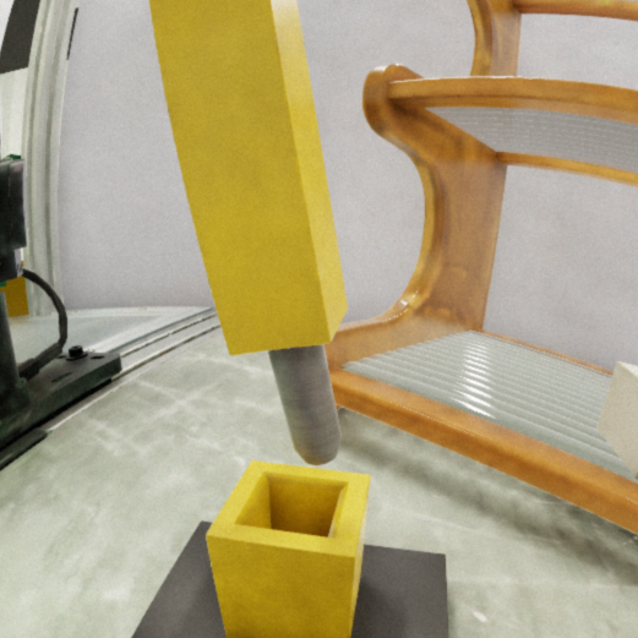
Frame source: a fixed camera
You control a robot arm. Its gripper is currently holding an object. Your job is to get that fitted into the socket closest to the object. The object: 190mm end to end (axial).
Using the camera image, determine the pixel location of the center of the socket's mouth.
[295, 501]
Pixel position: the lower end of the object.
[320, 455]
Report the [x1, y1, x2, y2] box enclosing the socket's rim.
[237, 473, 346, 535]
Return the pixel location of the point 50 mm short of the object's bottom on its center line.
[251, 135]
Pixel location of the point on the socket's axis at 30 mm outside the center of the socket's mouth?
[296, 342]
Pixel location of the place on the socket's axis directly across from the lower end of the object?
[295, 444]
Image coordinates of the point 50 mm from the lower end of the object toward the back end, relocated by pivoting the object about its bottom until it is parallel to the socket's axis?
[340, 133]
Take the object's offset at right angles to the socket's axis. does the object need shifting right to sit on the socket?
no
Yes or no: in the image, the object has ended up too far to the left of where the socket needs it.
No
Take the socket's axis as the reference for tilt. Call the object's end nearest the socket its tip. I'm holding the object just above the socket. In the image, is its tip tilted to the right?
Yes
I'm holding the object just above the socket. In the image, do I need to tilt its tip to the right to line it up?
No
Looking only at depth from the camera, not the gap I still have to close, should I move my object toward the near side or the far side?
Toward the far side.
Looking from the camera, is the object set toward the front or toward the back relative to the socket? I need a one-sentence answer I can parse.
It is set toward the front.
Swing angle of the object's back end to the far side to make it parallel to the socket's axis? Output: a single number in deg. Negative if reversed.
6
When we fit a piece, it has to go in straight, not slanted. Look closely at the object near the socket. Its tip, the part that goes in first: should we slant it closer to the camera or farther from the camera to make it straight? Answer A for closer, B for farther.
A
